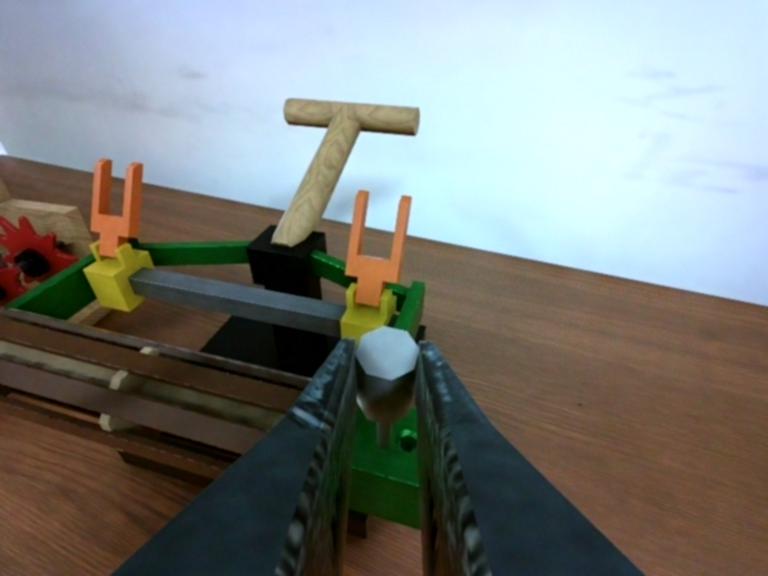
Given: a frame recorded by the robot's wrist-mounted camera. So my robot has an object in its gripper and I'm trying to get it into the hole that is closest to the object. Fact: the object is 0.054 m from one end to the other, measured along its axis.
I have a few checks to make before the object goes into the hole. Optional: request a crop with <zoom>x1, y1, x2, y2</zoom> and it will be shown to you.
<zoom>300, 350, 430, 480</zoom>
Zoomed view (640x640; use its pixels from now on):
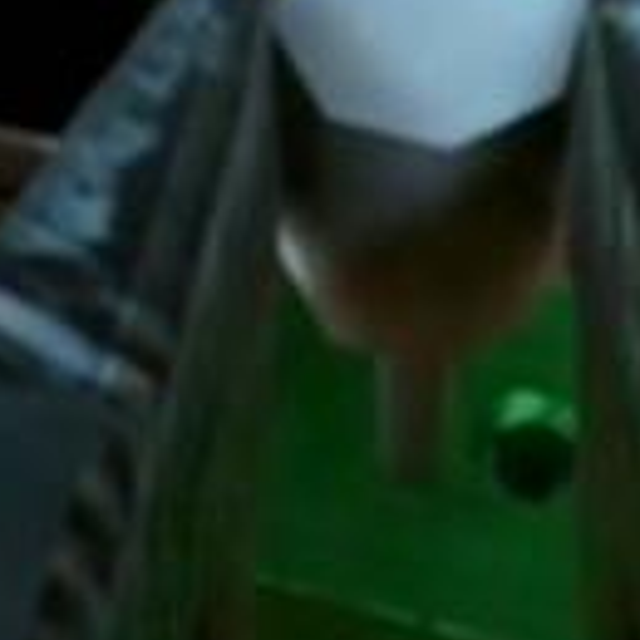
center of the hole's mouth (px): (530, 447)
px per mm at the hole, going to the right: 14.8
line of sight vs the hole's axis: 34 degrees
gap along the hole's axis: 1.5 mm
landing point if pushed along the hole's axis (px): (410, 495)
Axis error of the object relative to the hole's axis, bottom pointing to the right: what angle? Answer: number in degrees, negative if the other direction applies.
-1
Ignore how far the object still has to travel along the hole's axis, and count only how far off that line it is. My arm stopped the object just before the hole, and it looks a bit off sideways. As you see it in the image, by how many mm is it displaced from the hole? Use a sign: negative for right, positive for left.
+7.8 mm
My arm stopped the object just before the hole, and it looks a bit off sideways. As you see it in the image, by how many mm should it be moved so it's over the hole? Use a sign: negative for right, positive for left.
-7.8 mm
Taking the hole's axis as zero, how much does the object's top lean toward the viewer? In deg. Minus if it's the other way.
10
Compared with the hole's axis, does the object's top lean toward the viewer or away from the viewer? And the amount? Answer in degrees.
toward, 10 degrees
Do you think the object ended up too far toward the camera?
Yes
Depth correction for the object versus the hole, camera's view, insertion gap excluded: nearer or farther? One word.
farther
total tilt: 10 degrees
